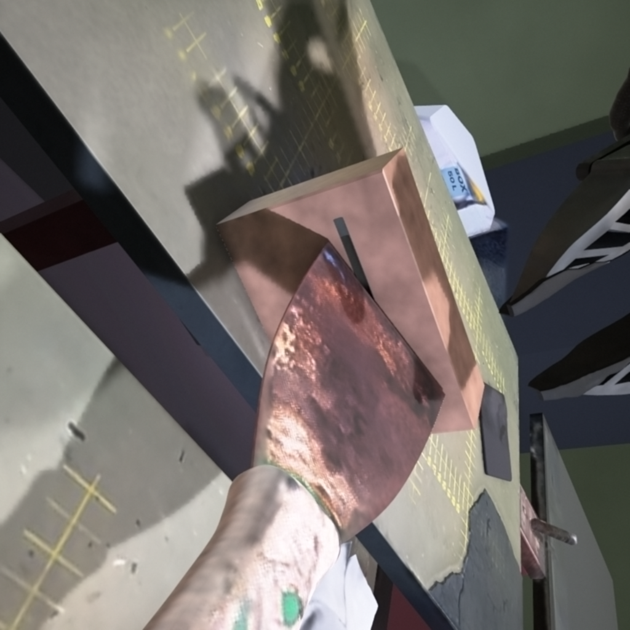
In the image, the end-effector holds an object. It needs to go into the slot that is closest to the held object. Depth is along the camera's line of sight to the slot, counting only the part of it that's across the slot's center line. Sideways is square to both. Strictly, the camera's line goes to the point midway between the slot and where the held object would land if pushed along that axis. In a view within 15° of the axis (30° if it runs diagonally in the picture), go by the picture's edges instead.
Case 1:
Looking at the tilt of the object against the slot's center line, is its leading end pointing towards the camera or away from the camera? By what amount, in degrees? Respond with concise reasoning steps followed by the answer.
If it were straight, the object would be seen about 32° from end-on
It's seen about 31° from end-on
Its back end leans 32 - 31 = 1° towards the camera, so its leading end points away from the camera
Answer: Away, 1°

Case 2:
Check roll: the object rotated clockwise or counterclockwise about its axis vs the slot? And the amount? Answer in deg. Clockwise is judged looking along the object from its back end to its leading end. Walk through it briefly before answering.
Across its leading end, its midline runs from (327, 242) to (444, 394)
Matched to the slot, that would run from (353, 230) to (419, 401)
So it's rolled about 17° counterclockwise
Answer: Counterclockwise, 17°

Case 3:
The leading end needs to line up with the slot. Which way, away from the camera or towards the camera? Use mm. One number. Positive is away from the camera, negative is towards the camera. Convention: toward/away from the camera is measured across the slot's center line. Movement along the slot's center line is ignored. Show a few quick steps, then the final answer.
Leading end at (388, 320), slot at (380, 326)
Gap along the axis ≈ 2.3 mm
Pushed straight in, it lands at (389, 318)
Its miss has a component of 11.8 px towards the camera
Scale that way ≈ 2.07 px/mm
Offset = 11.8 / 2.07 = 5.7 mm
Answer: +5.7

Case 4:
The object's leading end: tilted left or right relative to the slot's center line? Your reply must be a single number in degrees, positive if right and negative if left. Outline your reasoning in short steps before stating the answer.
Leading end at (388, 320)
50 mm back along its center line: (353, 389)
If it were straight, that would be at (352, 389)
The difference has a component of 0.6 px right
At about 2.99 px/mm, that's 0.6 / 2.99 = 0.2 mm
Its back end leans asin(0.2 / 50) = 0° that way
Answer: 0

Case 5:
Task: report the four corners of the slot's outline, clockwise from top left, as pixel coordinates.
(340, 236), (348, 234), (416, 407), (408, 408)

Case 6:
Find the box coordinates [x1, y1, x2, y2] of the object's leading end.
[327, 242, 445, 394]

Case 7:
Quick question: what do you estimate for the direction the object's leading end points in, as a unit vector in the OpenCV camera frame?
[0.34, -0.46, 0.82]

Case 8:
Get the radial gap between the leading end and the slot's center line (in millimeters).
5.9 mm
